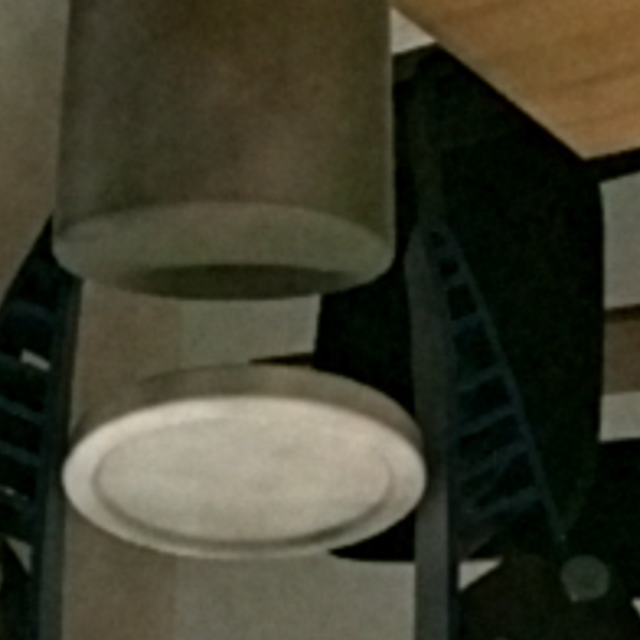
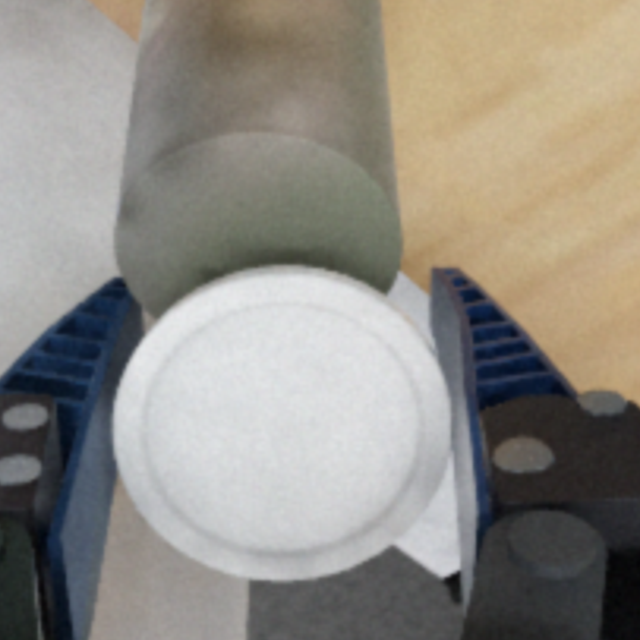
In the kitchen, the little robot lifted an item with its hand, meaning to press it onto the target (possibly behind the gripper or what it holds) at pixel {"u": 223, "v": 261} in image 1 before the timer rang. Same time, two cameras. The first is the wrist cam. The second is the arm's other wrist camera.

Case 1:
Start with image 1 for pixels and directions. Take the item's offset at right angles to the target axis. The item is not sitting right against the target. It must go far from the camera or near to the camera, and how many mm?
Near to the camera, by 10 mm.

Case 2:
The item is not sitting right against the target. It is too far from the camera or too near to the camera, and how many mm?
Too far from the camera, by 10 mm.

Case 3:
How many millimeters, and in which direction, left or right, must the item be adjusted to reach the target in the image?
3 mm, left

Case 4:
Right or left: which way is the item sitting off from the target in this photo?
right

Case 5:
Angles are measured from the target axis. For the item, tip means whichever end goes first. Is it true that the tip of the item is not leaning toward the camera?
Yes
